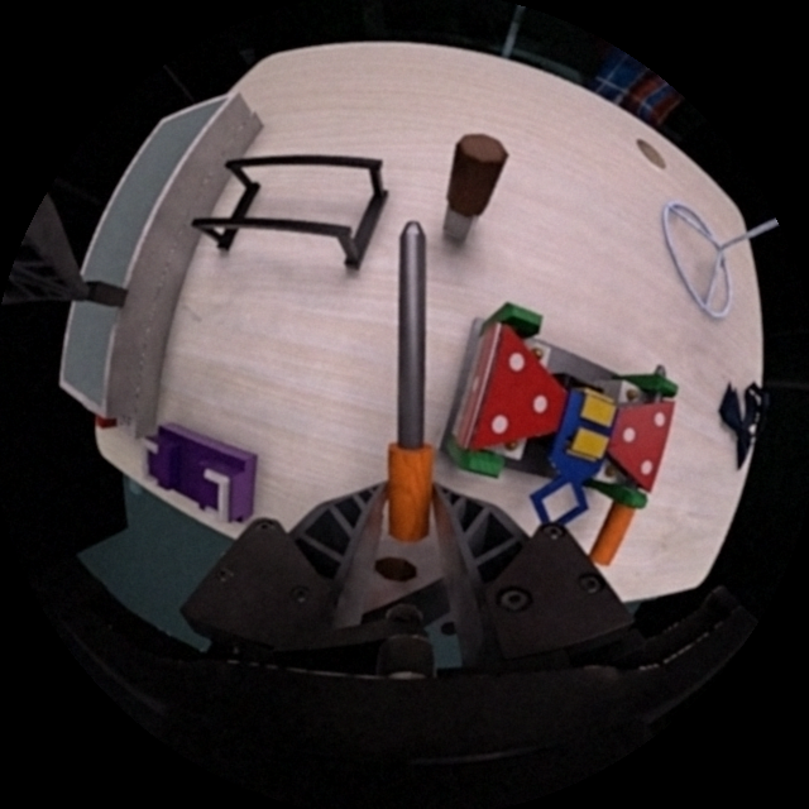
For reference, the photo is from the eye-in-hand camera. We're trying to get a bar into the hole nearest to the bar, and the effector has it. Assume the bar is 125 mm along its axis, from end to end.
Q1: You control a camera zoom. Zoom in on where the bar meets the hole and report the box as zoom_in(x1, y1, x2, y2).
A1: zoom_in(310, 380, 570, 640)
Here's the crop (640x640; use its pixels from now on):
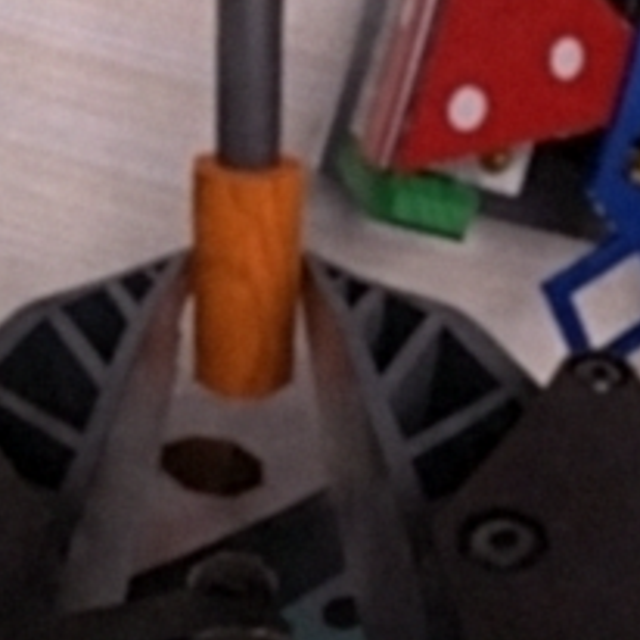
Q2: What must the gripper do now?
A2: Swing the bar's tail end 9.8° right and 7.1° away from the camera, pivoting on its leading end. Shift the bar 2 mm left and 3 mm towards the camera. Then push it straight in.
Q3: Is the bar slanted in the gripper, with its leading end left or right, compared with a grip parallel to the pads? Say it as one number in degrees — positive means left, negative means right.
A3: 0.1
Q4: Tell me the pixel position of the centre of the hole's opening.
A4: [212, 464]
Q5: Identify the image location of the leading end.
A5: [243, 372]
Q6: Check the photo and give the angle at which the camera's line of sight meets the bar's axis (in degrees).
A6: 55.3°
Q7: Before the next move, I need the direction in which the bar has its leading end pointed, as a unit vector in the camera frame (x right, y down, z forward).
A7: [-0.01, 0.99, 0.16]
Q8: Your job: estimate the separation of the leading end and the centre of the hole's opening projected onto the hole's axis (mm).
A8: 19 mm
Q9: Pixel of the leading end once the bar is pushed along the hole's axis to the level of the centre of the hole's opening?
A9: [222, 458]
